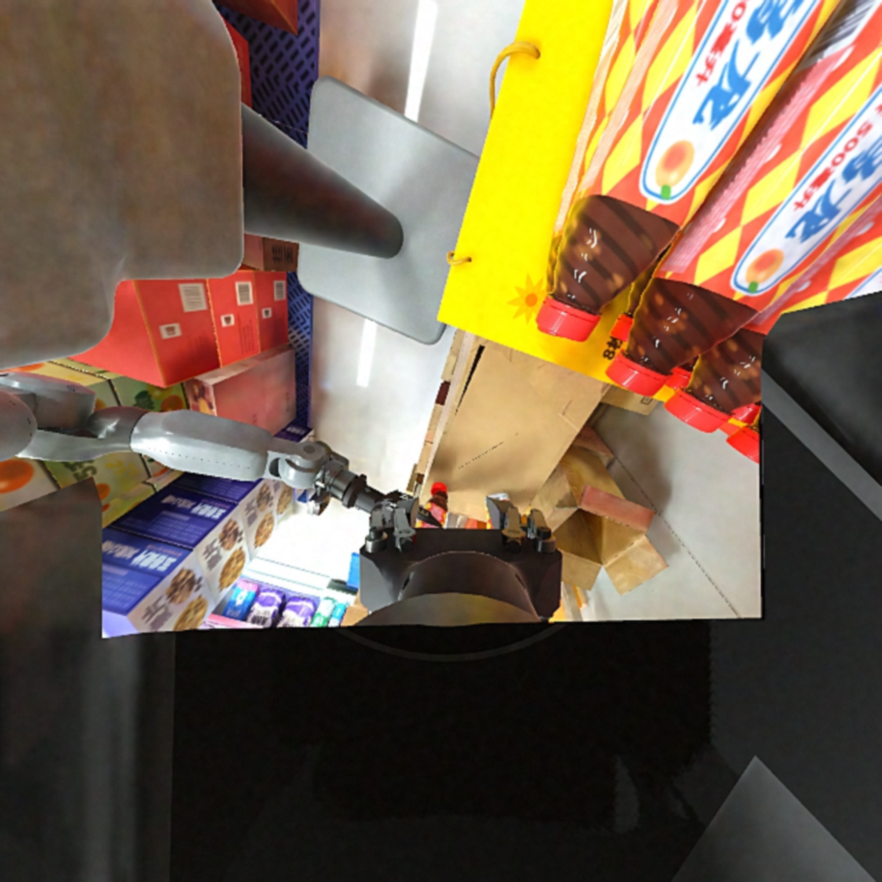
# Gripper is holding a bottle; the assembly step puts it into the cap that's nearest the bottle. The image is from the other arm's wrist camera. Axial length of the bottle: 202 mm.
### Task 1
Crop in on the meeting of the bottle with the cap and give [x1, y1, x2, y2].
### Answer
[390, 440, 530, 580]
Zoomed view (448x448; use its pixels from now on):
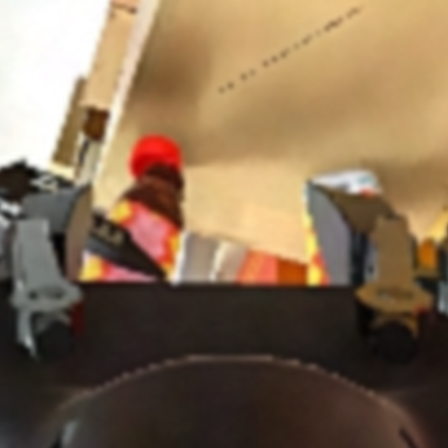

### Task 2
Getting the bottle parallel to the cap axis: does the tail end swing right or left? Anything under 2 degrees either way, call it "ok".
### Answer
right
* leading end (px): (163,180)
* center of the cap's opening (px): (154,168)
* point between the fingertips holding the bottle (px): (152,304)
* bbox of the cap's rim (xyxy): [132, 151, 176, 185]
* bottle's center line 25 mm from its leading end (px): (154,201)
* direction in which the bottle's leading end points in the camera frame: [0.27, -0.45, 0.85]
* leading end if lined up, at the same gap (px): (152,176)
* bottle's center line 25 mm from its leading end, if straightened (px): (159,204)
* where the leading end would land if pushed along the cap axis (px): (164,172)
